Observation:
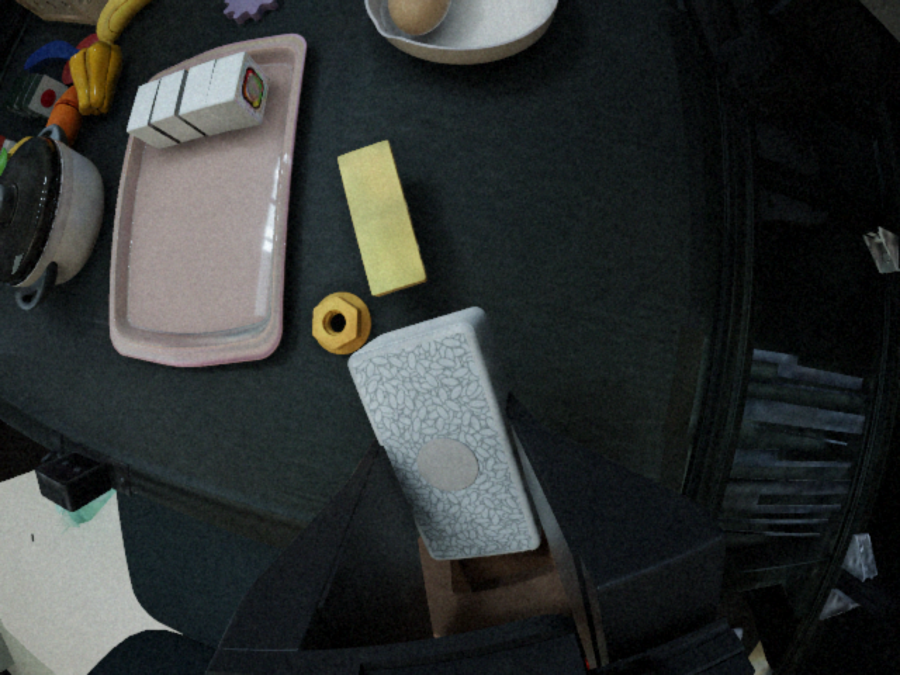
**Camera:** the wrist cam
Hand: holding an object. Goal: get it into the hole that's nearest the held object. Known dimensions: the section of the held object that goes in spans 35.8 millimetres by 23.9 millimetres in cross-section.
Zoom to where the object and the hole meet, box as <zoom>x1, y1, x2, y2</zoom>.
<zoom>260, 195, 740, 675</zoom>
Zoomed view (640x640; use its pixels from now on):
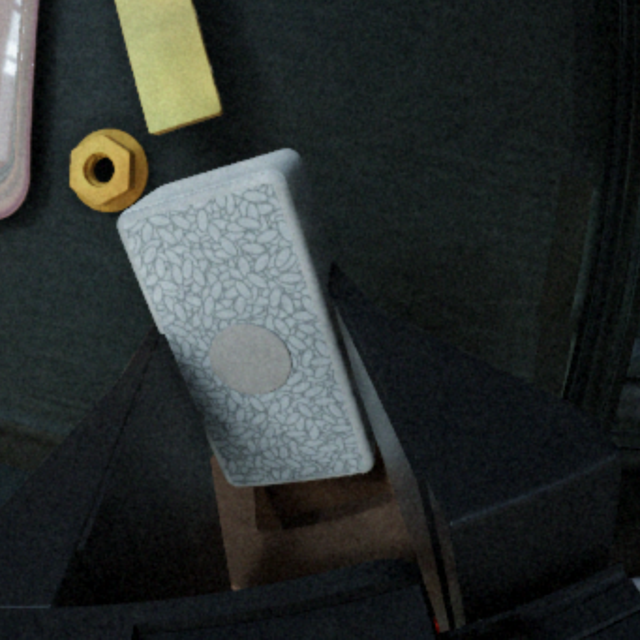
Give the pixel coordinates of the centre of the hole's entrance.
(320, 484)
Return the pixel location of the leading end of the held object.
(307, 453)
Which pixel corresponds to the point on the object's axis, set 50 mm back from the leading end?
(240, 274)
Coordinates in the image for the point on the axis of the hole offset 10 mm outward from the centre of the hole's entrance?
(311, 463)
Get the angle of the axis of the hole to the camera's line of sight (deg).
35°
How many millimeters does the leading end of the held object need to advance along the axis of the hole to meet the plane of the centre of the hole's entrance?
17 mm
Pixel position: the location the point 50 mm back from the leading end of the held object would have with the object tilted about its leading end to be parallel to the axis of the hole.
(247, 300)
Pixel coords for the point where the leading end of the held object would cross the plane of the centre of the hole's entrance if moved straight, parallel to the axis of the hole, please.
(322, 488)
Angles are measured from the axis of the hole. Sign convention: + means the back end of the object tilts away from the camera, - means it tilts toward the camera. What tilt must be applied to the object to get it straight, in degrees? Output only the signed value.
-14
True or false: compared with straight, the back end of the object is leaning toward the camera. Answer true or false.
false
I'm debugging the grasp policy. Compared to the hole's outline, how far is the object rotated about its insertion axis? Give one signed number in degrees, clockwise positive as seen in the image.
12°
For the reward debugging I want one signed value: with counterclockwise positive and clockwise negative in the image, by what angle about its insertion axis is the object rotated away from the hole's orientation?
-12°
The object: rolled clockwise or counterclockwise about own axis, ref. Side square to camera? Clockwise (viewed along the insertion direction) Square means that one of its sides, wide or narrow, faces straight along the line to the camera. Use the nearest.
Clockwise
